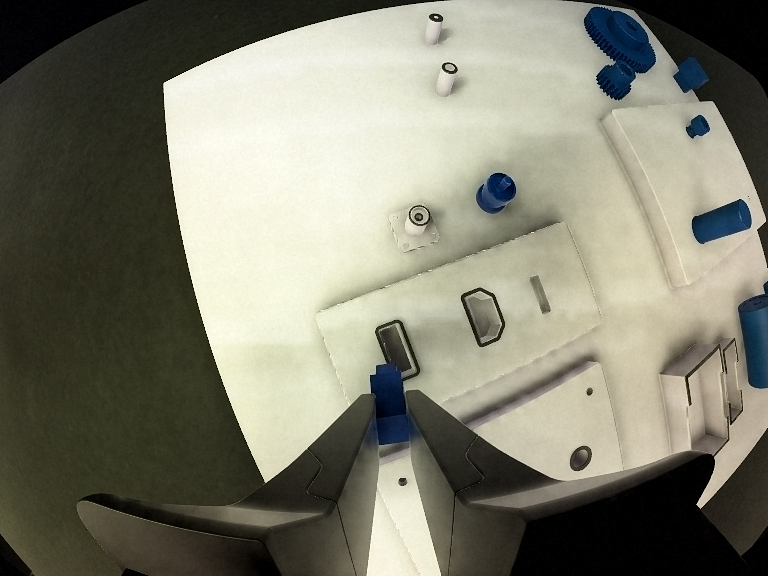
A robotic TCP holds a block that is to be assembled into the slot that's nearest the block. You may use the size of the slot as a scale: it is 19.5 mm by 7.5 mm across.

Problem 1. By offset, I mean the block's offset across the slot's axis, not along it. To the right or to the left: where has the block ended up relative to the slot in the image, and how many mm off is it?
To the left, 3.7 mm
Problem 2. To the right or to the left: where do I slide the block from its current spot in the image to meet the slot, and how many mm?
To the right, 3.7 mm
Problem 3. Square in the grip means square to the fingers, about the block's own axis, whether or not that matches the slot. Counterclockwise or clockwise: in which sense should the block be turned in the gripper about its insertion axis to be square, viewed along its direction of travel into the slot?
Clockwise
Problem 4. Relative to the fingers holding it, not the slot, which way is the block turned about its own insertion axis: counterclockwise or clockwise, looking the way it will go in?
Counterclockwise
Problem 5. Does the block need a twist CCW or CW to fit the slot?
It needs a 10° twist CCW.
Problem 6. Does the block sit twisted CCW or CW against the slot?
It sits twisted 10° CW.
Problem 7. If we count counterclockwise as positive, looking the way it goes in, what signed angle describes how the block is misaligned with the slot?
-10°
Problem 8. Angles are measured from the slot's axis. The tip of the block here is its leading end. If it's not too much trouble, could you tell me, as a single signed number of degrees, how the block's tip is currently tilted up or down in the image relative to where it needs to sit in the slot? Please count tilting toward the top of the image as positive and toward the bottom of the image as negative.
+19°
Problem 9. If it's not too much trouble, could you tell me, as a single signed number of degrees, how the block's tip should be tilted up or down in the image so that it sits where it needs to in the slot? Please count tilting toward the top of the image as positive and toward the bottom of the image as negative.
-19°
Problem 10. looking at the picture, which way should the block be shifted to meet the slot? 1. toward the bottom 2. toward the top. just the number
2
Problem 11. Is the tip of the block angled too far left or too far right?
Too far right
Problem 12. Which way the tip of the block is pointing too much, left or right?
It points too much to the right.
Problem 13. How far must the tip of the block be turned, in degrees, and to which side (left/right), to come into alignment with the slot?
2 degrees, left
